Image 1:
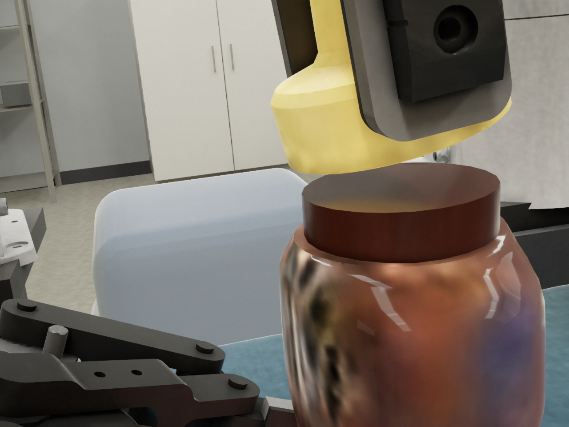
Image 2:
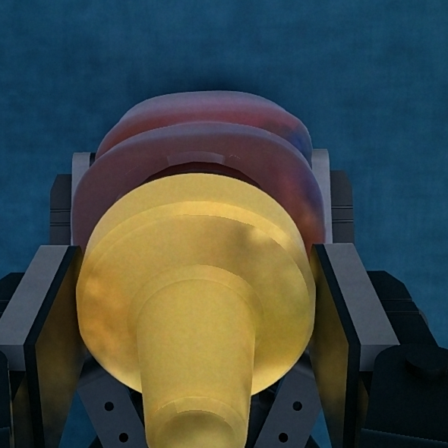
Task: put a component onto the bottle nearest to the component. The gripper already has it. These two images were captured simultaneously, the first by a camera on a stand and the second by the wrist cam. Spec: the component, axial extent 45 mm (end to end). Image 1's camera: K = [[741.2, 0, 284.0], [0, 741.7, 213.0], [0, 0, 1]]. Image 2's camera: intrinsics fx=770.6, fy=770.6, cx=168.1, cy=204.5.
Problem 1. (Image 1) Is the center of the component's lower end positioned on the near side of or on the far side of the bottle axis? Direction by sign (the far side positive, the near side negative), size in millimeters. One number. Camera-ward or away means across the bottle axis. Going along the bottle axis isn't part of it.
0.4

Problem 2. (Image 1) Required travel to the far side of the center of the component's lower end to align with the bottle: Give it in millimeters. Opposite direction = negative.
-0.4

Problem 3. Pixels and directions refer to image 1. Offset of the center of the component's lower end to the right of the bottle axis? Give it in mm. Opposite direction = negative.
0.2

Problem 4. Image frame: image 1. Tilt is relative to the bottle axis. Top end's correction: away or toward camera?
away

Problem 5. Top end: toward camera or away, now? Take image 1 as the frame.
toward

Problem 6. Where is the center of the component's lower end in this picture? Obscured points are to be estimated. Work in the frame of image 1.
(396, 132)

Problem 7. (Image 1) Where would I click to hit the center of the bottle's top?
(398, 183)

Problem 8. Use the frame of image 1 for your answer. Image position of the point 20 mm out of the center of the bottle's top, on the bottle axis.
(392, 76)

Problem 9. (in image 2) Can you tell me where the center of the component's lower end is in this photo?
(195, 273)

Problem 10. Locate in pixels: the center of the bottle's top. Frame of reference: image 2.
(197, 259)

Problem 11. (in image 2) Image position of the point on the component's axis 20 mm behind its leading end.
(195, 339)

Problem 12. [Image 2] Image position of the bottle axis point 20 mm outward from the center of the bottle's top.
(197, 294)

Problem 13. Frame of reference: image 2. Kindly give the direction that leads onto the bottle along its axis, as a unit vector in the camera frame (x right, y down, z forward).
[0.04, -0.23, 0.97]

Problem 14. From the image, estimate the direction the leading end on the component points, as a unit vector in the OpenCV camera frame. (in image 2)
[0.03, -0.46, 0.89]

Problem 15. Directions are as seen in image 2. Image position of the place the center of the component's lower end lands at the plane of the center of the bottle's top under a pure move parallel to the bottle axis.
(196, 258)

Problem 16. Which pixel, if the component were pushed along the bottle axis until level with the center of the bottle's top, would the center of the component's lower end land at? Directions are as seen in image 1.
(399, 183)
